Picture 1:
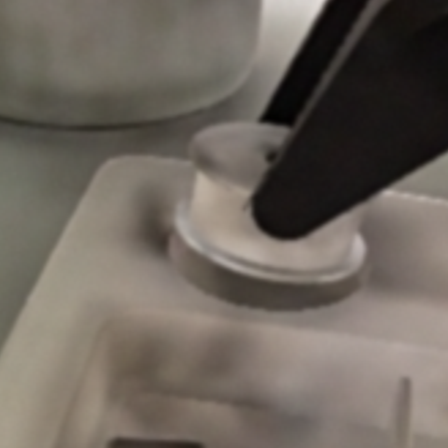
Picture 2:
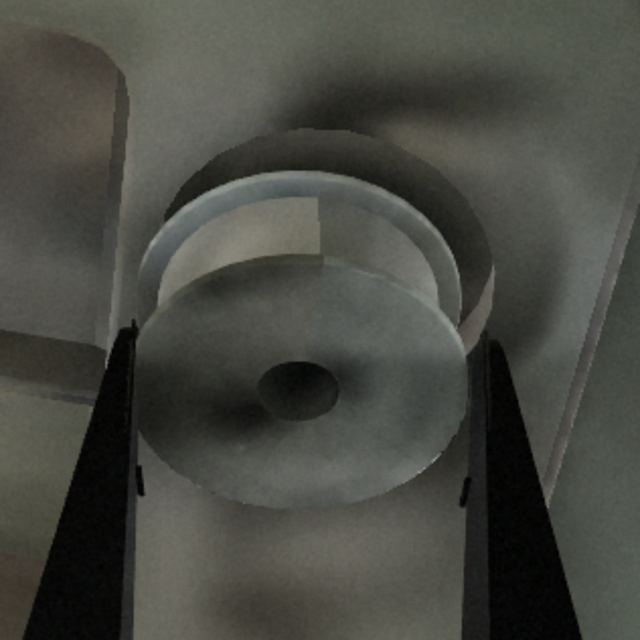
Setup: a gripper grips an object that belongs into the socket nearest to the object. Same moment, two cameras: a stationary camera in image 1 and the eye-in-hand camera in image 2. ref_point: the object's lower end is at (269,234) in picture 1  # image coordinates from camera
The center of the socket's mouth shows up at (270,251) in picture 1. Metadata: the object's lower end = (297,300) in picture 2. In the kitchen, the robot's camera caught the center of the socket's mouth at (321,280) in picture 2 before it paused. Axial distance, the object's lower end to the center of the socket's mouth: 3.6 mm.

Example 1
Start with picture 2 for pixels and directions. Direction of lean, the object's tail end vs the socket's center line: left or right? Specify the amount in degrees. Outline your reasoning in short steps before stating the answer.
Leading end at (297,300)
10 mm back along its center line: (298,387)
If it were straight, that would be at (285,375)
The difference has a component of 14.1 px right
At about 13.4 px/mm, that's 14.1 / 13.4 = 1.1 mm
Its tail end leans asin(1.1 / 10) = 6° that way, so its leading end points left
So: 6 degrees right
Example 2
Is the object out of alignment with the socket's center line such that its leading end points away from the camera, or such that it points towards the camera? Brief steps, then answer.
If it were straight, the object would be seen about 35° from end-on
It's seen about 41° from end-on
Its tail end leans 41 - 35 = 6° away from the camera, so its leading end points towards the camera
So: Towards
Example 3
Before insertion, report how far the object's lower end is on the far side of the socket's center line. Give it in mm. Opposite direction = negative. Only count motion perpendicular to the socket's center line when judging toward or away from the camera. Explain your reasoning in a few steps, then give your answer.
Picture 2: leading end at (297,300), socket at (321,280)
Picture 1: leading end at (269,234), socket at (270,251)
Let g be the gap along the axis, d the offset away from picture 2's camera, and s the offset to the right in picture 2
s ≈ -1.6 mm
In picture 2 it looks 1.8 mm out along the axis: 0.56 g + 0.83 d + 0.01 s = 1.8
In picture 1 it looks 2.2 mm out along the axis: 0.84 g - 0.02 d + 0.54 s = 2.2
Solving: g = 3.6 mm, d = -0.3 mm
So: -0.3
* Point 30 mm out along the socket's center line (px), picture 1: (298,45)
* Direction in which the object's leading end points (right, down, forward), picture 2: [0.02, -0.69, 0.72]
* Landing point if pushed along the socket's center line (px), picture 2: (302,274)
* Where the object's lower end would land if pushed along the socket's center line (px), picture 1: (266,257)
